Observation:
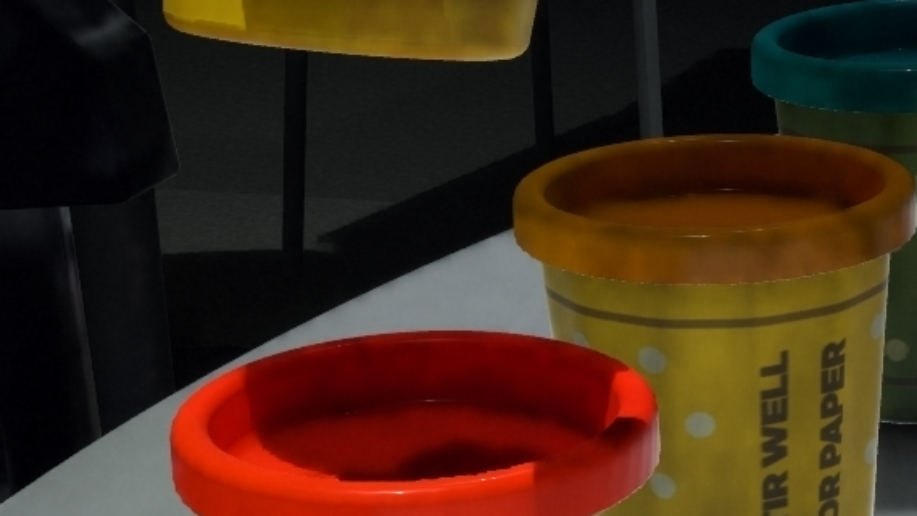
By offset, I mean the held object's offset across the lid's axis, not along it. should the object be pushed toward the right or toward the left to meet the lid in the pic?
toward the right

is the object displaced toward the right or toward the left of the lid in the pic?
toward the left

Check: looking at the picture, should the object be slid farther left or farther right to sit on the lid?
Farther right

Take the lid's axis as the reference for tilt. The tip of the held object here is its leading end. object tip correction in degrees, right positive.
10

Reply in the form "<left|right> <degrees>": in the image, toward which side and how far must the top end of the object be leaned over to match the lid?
left 10

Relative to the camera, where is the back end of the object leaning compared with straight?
Away from the camera

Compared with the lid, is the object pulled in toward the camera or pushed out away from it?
Pushed out
